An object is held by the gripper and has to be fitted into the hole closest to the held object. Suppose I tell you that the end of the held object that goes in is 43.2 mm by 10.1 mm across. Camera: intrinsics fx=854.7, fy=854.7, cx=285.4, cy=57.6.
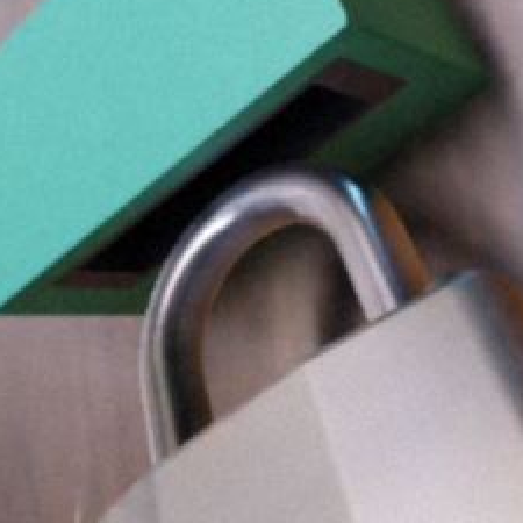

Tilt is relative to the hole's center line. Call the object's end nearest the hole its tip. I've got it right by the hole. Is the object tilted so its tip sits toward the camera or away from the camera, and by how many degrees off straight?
Tip away from the camera, 17.2°
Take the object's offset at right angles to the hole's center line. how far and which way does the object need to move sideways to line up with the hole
2 mm left
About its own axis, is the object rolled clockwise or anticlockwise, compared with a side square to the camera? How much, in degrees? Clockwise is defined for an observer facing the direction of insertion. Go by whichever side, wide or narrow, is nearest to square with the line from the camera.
30.5° anticlockwise
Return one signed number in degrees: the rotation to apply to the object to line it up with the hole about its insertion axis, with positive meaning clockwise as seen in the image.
-8.6
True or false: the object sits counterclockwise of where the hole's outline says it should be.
False.
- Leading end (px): (232,195)
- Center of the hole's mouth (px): (217,190)
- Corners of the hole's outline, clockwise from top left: (76,270), (313,83), (373,102), (143,273)
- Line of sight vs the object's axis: 48.7°
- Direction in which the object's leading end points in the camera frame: [-0.26, -0.61, 0.75]
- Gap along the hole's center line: 2 mm
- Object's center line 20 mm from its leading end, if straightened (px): (284,350)
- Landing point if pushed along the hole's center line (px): (227,180)
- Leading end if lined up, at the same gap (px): (222,205)
